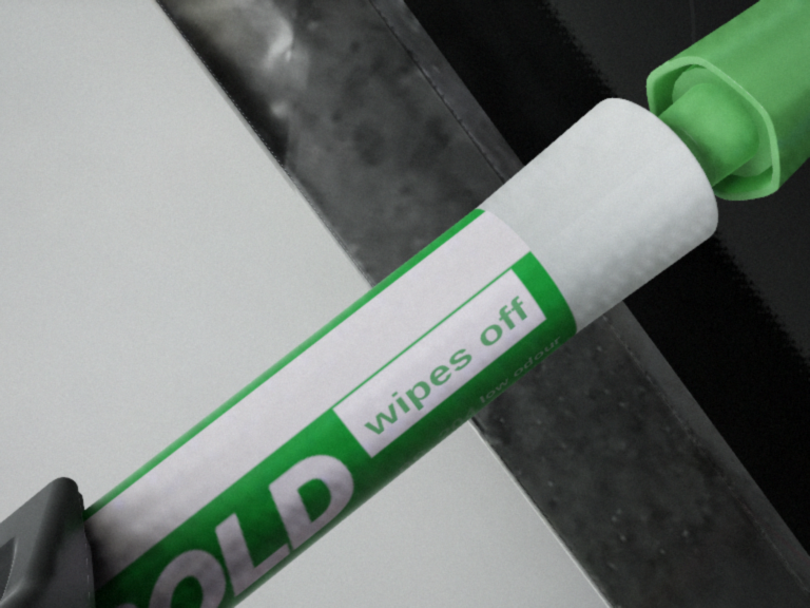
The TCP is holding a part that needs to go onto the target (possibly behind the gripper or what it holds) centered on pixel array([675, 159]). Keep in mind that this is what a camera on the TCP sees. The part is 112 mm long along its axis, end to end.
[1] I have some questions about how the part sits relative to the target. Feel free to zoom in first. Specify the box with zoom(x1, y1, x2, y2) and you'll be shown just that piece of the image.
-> zoom(360, 0, 810, 450)
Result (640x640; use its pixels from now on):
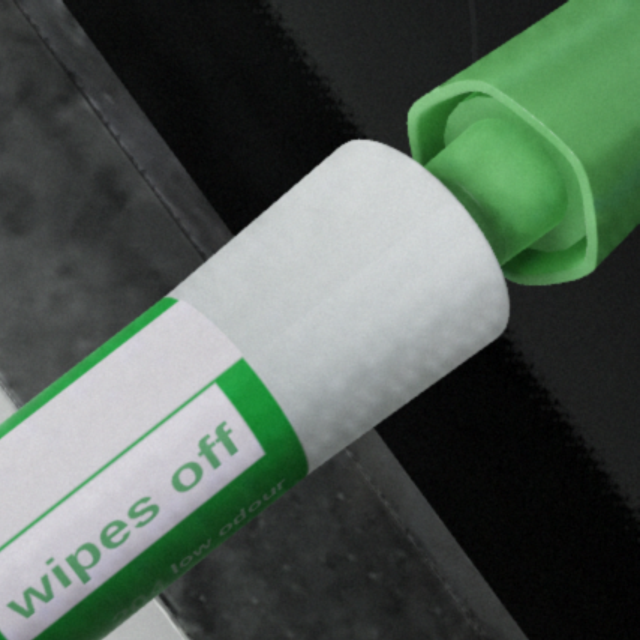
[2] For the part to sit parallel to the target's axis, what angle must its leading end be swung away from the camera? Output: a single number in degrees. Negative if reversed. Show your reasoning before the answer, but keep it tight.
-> If it were straight, the part would be seen about 61° from end-on
It's seen about 66° from end-on
Its back end leans 66 - 61 = 5° away from the camera, so its leading end points towards the camera
=> 5
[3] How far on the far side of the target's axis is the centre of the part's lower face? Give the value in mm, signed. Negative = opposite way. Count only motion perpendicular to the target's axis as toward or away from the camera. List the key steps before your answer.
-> Leading end at [418, 241], target at [448, 226]
Gap along the axis ≈ 2.4 mm
Pushed straight on, it lands at [440, 223]
Its miss has a component of 4.0 px away from the camera
Scale that way ≈ 7.0 px/mm
Offset = 4.0 / 7.0 = 0.6 mm
=> 0.6
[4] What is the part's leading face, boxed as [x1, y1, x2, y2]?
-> [334, 137, 512, 339]
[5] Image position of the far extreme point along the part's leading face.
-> [381, 271]
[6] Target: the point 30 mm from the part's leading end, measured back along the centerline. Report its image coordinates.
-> [115, 479]
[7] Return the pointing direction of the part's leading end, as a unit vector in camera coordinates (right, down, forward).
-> [0.79, -0.61, 0.09]
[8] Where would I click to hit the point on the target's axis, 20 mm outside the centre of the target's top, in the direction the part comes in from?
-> [254, 380]
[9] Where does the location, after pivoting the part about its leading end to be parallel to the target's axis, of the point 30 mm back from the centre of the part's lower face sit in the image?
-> [120, 477]
